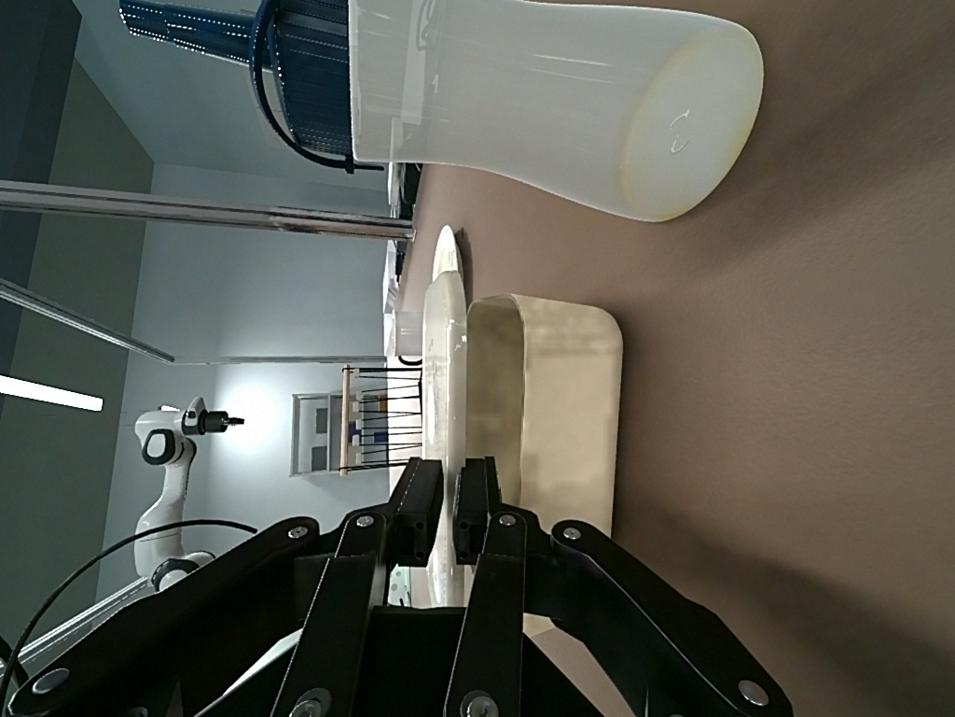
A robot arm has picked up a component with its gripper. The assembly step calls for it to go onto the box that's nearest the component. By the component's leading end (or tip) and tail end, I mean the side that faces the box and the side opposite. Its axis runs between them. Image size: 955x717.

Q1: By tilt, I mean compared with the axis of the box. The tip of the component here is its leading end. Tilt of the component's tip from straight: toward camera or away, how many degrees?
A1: Toward, 3°
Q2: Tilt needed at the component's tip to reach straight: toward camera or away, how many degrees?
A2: Away, 3°
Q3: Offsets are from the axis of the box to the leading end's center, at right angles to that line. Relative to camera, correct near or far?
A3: Far
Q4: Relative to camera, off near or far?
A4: Near
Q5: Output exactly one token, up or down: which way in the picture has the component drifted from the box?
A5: up
